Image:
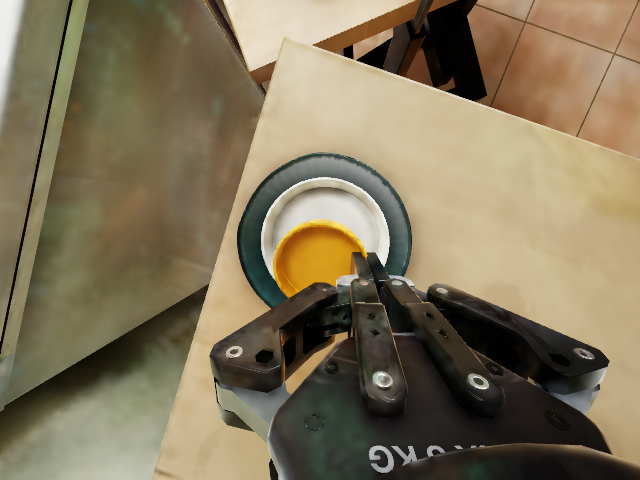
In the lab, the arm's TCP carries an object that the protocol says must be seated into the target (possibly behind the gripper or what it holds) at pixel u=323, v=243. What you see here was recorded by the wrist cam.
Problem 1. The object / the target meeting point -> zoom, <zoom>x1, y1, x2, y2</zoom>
<zoom>180, 110, 470, 400</zoom>
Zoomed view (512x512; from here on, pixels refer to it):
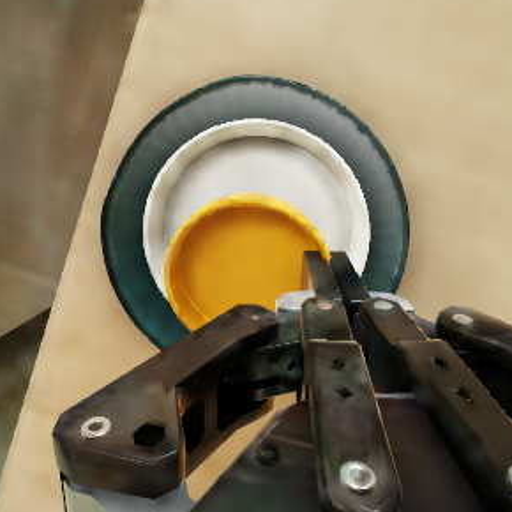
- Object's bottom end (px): (249, 267)
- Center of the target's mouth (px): (253, 234)
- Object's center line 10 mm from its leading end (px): (247, 279)
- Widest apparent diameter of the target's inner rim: 215 px
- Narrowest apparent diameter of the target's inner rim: 211 px
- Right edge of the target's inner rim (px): (362, 235)
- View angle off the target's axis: 7.9°
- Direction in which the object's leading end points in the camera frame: [0.08, -0.33, 0.94]

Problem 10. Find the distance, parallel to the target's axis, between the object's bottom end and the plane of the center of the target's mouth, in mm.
Hard to tell from nearly end-on: probably 15 to 36 mm. A side view would settle it.
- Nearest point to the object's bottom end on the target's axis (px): (251, 243)
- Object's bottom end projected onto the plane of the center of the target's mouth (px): (252, 256)

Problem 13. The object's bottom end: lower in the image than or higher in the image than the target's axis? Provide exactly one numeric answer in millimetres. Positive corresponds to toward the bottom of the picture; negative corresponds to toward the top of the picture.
9.2

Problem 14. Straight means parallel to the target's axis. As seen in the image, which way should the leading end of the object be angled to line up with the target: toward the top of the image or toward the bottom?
bottom

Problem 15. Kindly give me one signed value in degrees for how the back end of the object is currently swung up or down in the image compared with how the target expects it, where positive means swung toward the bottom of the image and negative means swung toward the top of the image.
+12.5°

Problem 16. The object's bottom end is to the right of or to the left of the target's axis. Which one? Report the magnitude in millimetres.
0.7 mm left
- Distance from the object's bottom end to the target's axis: 9.3 mm
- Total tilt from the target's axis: 12.6°
